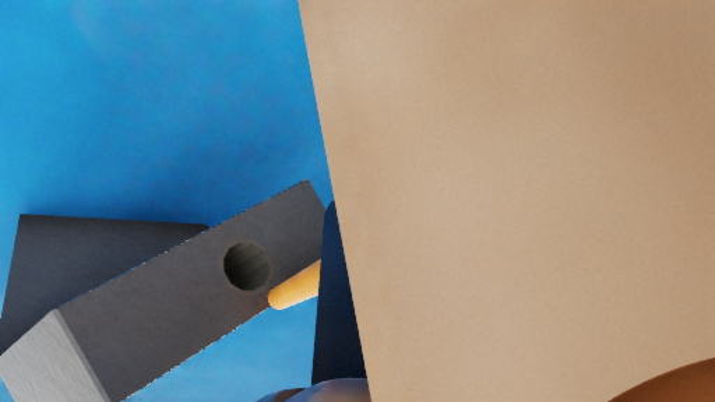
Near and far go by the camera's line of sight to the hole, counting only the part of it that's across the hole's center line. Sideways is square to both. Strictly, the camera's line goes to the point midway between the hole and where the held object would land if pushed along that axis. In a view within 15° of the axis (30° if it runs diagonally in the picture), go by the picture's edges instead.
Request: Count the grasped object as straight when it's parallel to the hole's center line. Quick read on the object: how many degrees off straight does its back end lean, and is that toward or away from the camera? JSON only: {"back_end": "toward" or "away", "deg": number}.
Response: {"back_end": "away", "deg": 4}
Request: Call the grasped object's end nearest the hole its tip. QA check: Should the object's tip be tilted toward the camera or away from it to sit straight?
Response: The tip should be tilted 4° away from the camera.
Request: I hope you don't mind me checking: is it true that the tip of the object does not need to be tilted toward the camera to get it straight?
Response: Yes
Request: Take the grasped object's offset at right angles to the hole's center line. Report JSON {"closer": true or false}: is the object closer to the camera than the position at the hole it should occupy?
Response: {"closer": false}
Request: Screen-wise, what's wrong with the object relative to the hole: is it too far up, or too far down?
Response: It's too far down on the screen.
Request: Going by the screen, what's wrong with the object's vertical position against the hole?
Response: It's low
